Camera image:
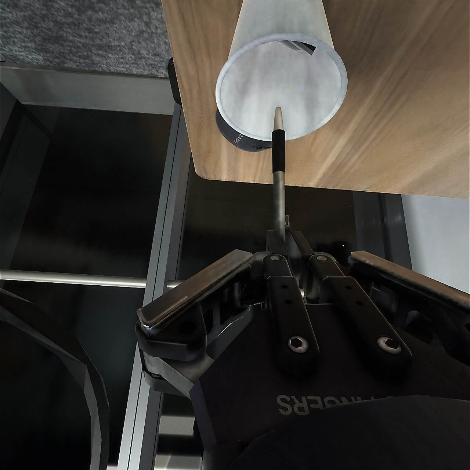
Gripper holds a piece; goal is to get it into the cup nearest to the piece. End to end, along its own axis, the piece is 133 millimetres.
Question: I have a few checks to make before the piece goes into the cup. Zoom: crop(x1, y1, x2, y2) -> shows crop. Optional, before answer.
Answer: crop(150, 0, 360, 210)
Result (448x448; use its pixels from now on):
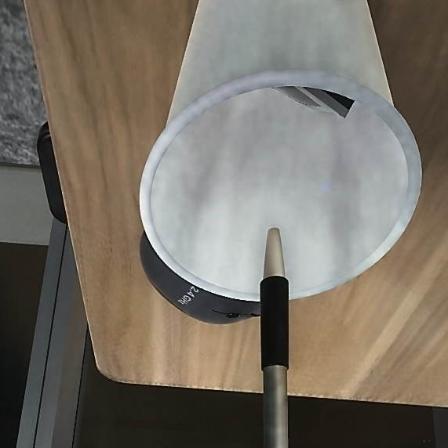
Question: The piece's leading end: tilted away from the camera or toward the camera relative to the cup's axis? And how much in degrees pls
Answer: toward, 11 deg
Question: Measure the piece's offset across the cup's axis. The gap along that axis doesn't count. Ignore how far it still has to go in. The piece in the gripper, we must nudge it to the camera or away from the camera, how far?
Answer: To the camera, 6 mm.
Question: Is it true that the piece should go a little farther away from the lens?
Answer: No
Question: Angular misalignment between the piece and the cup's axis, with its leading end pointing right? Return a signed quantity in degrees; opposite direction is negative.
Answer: -1
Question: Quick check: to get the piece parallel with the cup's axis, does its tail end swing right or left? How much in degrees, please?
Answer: left, 1 deg
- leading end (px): (273, 231)
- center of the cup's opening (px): (274, 215)
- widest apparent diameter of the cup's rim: 261 px
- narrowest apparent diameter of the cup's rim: 207 px
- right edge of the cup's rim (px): (407, 205)
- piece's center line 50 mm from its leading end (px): (275, 373)
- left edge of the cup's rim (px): (151, 225)
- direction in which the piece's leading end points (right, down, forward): [0.01, -0.99, 0.12]
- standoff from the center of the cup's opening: 1 mm
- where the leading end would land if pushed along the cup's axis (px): (273, 228)
